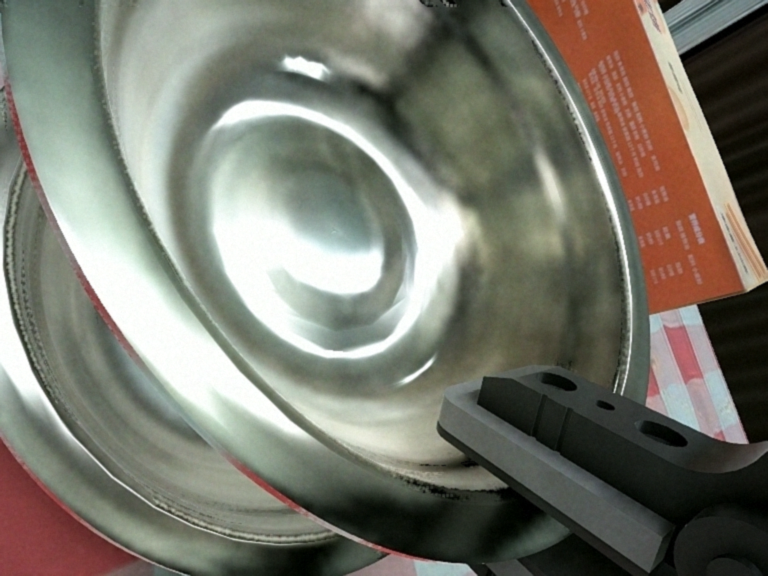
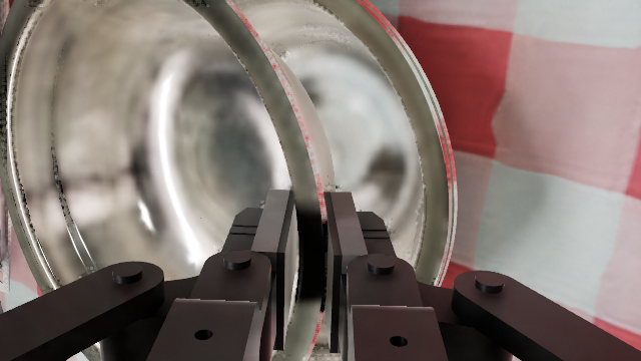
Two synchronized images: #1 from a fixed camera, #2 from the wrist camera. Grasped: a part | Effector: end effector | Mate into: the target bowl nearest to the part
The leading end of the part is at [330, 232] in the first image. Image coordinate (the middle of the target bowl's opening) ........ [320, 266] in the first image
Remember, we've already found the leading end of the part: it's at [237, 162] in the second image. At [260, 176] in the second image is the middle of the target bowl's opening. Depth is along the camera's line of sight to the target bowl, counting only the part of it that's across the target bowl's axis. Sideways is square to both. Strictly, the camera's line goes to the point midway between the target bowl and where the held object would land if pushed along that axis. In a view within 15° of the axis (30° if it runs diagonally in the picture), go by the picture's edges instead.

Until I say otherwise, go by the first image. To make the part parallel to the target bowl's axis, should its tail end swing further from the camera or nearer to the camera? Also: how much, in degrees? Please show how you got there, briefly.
Leading end at [330, 232]
30 mm back along its center line: [413, 177]
If it were straight, that would be at [413, 177]
The difference has a component of 0.5 px further from the camera
At about 3.04 px/mm, that's 0.5 / 3.04 = 0.2 mm
Its tail end leans asin(0.2 / 30) = 0° that way
Final answer: 0°
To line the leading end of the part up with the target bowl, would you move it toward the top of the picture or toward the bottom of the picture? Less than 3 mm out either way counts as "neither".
down
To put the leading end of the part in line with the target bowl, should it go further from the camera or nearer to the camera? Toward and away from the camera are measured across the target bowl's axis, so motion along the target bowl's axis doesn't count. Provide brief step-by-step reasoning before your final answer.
The first image: leading end at [330, 232], target bowl at [320, 266]
The second image: leading end at [237, 162], target bowl at [260, 176]
Let g be the gap along the axis, d the offset away from the first image's camera, and s the offset downward in the first image
s ≈ -5.5 mm
In the first image it looks 6.4 mm out along the axis: 0.62 g + 0.78 d + 0.03 s = 6.4
In the second image it looks -6.7 mm across the axis (down is positive): -1.0 d + 0.01 s = -6.7
Solving: g = 2.2 mm, d = 6.6 mm
Final answer: nearer
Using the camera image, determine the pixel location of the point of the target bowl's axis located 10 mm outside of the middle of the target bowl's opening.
[344, 252]
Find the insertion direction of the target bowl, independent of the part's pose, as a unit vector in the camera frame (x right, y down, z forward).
[-0.63, 0.29, 0.72]
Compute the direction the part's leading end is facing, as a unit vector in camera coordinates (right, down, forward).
[-0.63, 0.29, 0.72]
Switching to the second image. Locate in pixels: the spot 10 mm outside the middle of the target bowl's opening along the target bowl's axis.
[238, 184]
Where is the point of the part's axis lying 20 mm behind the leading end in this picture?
[191, 177]
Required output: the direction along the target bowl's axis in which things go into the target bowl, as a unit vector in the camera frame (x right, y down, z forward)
[0.59, -0.25, 0.76]
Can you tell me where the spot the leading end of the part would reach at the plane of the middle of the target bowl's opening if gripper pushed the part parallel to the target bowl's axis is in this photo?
[242, 161]
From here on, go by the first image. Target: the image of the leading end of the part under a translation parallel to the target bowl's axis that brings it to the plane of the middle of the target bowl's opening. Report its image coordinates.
[325, 236]
